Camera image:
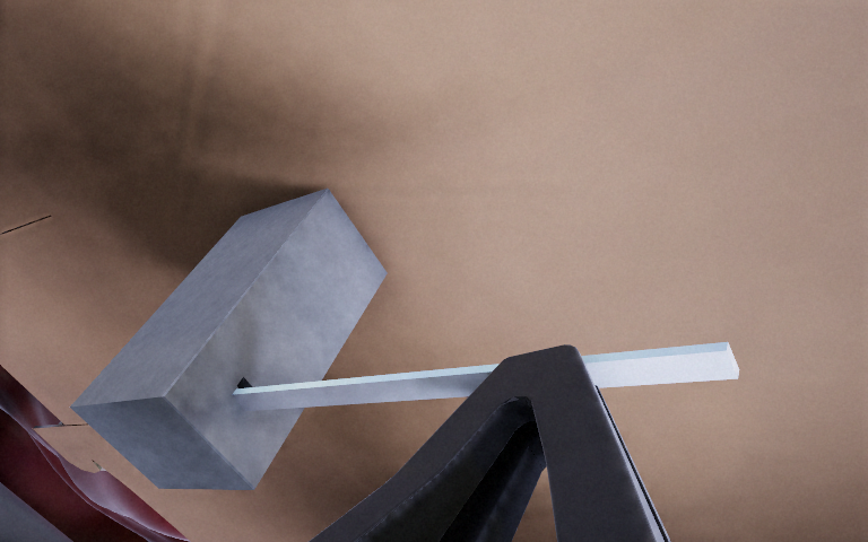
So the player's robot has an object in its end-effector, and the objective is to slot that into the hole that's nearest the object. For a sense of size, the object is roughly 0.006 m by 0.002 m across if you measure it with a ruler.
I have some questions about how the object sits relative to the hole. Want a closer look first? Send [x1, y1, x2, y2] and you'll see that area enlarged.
[180, 330, 320, 470]
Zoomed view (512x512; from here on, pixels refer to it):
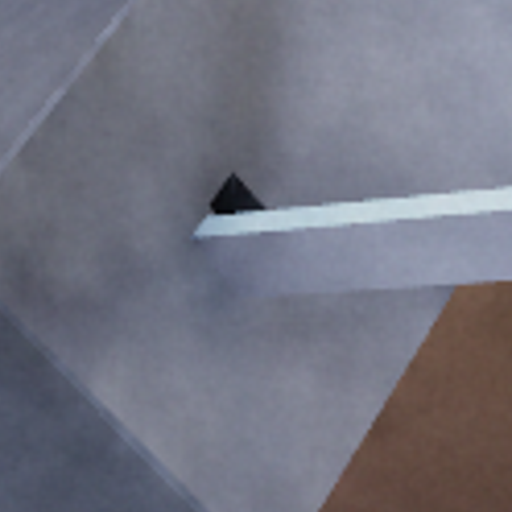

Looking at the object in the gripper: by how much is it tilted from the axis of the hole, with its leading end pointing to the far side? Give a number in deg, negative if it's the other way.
1

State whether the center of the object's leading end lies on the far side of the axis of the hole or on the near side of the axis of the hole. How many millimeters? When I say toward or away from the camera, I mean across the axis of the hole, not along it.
2.7 mm to the near side
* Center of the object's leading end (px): [224, 257]
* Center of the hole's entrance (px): [251, 222]
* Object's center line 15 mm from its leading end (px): [367, 246]
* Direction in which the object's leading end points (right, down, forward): [-0.79, 0.16, 0.59]
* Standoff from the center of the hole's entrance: 0.2 mm
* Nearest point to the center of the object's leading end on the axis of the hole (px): [253, 222]
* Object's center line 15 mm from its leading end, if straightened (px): [369, 243]
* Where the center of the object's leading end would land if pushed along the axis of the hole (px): [222, 257]
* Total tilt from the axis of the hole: 1°
